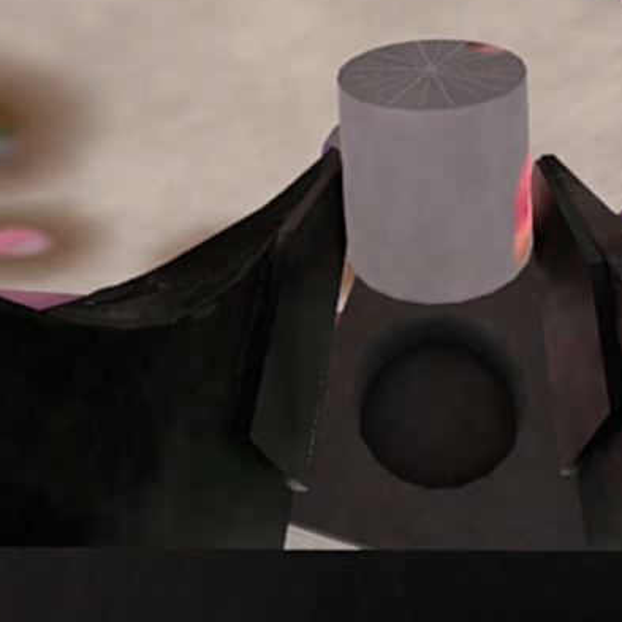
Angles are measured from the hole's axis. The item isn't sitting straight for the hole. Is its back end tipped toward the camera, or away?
Away

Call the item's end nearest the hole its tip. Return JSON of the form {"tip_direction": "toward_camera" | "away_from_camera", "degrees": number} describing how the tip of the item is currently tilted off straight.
{"tip_direction": "toward_camera", "degrees": 23}

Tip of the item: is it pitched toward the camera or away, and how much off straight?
Toward, 23°

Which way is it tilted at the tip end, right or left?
right

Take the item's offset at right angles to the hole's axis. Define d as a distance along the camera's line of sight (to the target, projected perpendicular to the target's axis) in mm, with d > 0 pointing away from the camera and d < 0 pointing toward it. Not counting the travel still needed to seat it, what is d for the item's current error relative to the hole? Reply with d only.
16

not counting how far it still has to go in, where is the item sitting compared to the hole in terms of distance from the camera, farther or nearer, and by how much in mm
farther, 16 mm

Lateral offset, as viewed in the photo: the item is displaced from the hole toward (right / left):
Left

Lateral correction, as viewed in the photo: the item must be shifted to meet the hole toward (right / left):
Right

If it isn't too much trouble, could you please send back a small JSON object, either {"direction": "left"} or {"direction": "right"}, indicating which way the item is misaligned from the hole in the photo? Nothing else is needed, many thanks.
{"direction": "left"}
